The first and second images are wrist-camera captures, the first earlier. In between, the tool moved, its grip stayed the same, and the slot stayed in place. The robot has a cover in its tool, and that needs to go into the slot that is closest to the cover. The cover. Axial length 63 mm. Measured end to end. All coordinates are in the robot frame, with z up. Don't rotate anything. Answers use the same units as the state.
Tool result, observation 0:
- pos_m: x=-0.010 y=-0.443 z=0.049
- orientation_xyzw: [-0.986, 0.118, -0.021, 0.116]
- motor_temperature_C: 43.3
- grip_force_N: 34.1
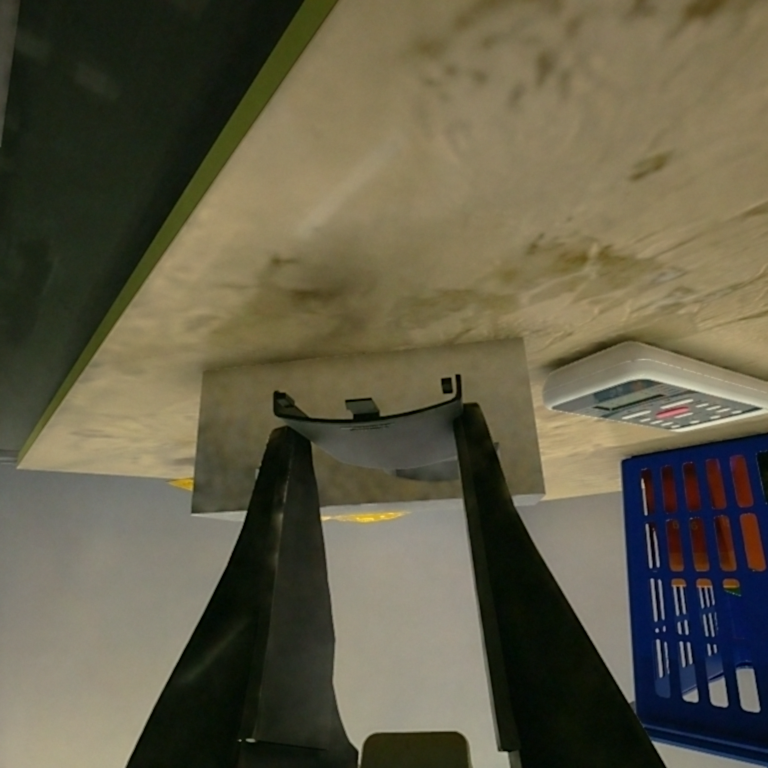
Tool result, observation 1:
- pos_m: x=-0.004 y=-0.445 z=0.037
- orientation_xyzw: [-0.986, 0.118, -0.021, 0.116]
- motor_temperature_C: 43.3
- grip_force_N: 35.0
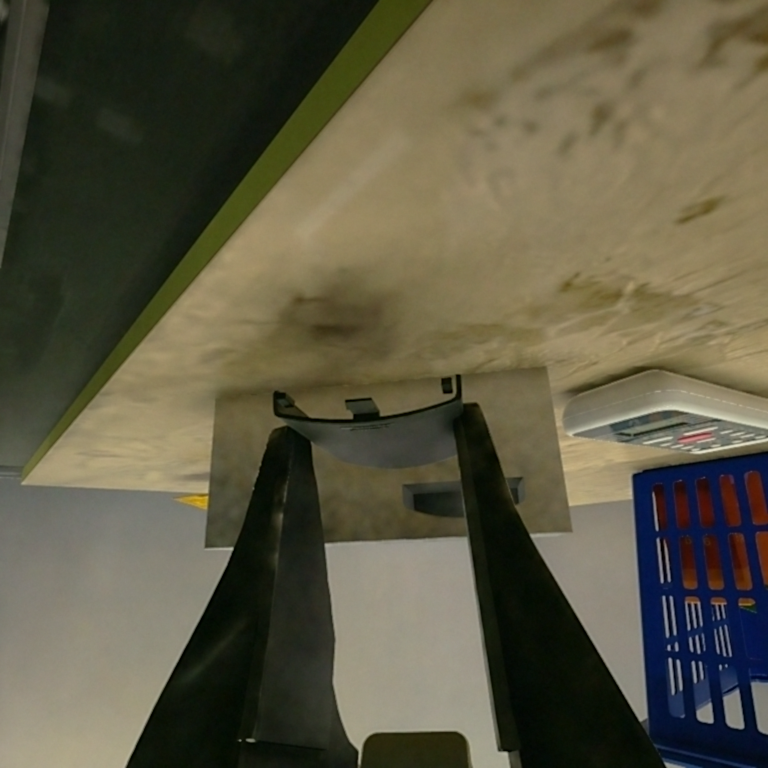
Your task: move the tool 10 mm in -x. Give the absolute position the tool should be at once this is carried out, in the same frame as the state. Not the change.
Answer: x=-0.014 y=-0.445 z=0.037
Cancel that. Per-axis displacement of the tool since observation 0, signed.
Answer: x=0.006 y=-0.002 z=-0.012
